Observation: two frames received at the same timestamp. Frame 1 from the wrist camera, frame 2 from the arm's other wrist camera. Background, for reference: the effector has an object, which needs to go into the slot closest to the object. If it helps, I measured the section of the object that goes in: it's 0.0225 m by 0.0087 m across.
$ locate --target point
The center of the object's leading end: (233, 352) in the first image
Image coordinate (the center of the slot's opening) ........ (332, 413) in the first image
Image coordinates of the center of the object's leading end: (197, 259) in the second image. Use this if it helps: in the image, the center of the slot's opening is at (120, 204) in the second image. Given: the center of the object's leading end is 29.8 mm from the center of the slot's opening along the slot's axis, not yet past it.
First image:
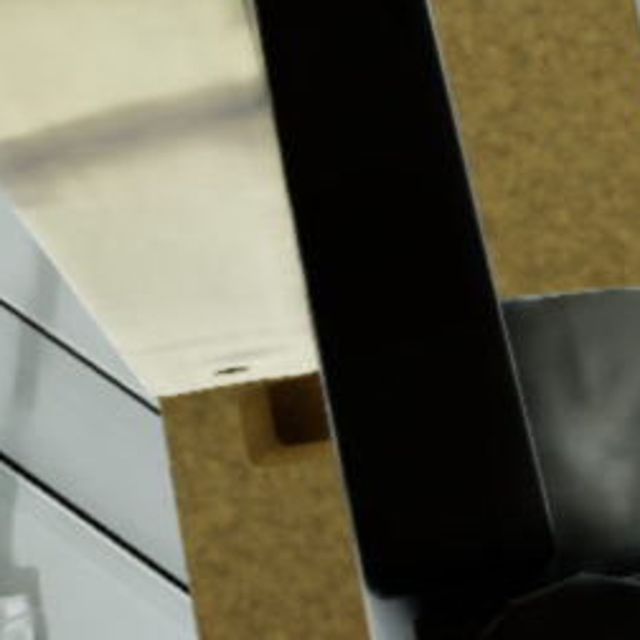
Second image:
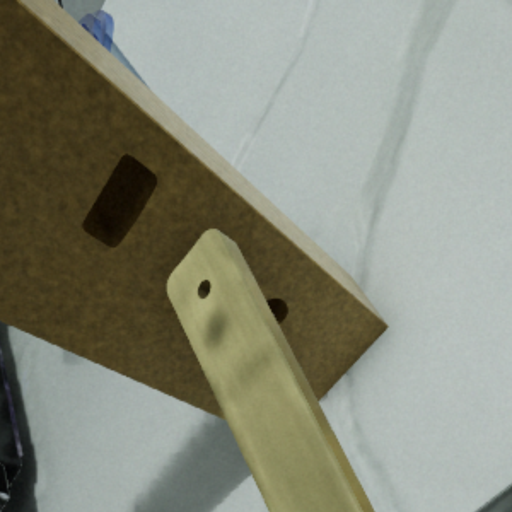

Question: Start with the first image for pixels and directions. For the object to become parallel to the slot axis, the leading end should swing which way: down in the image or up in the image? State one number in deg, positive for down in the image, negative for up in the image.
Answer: -10
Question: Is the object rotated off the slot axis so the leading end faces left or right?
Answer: Left
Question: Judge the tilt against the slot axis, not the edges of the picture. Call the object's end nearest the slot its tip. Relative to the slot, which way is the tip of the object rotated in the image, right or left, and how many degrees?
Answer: Left, 4 degrees
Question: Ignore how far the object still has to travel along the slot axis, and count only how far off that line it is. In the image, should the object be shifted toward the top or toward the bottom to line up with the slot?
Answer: Toward the bottom
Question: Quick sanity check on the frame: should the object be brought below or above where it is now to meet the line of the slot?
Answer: Below
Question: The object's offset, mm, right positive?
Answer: -9.9 mm
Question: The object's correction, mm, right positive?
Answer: 9.9 mm
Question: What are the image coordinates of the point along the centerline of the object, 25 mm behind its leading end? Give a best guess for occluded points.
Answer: (221, 323)
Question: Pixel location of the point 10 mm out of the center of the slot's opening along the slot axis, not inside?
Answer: (326, 418)
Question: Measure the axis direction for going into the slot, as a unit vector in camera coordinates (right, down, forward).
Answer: [0.11, 0.14, 0.98]
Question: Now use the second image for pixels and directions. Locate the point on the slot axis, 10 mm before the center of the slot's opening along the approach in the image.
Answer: (128, 221)
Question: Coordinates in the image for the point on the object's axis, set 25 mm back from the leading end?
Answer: (231, 326)
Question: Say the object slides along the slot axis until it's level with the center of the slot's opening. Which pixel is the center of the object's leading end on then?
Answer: (169, 205)
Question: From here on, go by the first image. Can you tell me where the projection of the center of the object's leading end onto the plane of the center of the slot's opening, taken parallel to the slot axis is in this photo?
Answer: (260, 343)
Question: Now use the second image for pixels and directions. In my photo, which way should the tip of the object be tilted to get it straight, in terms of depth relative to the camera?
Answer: Away from the camera
